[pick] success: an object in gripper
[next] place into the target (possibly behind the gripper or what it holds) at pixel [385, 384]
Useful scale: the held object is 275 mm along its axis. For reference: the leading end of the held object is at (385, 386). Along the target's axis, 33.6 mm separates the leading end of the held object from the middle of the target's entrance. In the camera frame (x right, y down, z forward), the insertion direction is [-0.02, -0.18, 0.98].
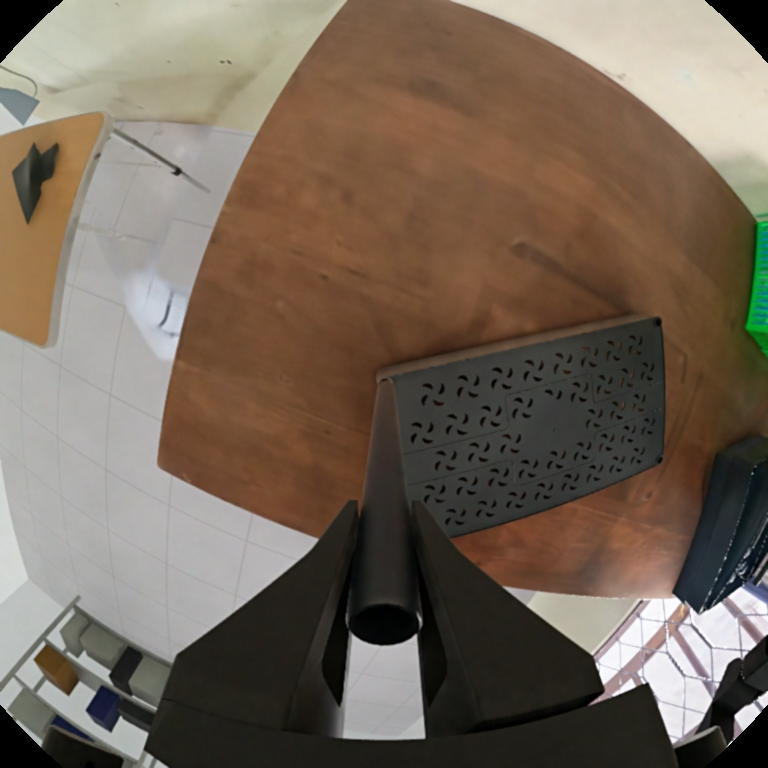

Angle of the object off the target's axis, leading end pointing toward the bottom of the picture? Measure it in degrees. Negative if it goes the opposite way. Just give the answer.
0.6

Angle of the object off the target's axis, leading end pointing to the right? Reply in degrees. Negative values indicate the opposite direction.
1.4

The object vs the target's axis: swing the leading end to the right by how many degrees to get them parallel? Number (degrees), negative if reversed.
-1.4

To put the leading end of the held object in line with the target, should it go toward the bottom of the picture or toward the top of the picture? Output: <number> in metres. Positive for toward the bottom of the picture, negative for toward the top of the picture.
0.004

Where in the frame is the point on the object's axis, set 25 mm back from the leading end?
(385, 391)

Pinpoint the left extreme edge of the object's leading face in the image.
(379, 386)

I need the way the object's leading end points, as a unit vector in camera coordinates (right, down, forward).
[0.01, -0.17, 0.99]

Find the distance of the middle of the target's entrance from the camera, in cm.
36.3 cm

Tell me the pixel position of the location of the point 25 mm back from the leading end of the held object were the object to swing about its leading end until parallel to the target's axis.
(386, 392)

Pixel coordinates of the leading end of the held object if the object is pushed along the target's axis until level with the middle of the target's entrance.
(385, 380)

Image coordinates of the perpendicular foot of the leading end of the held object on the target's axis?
(385, 391)
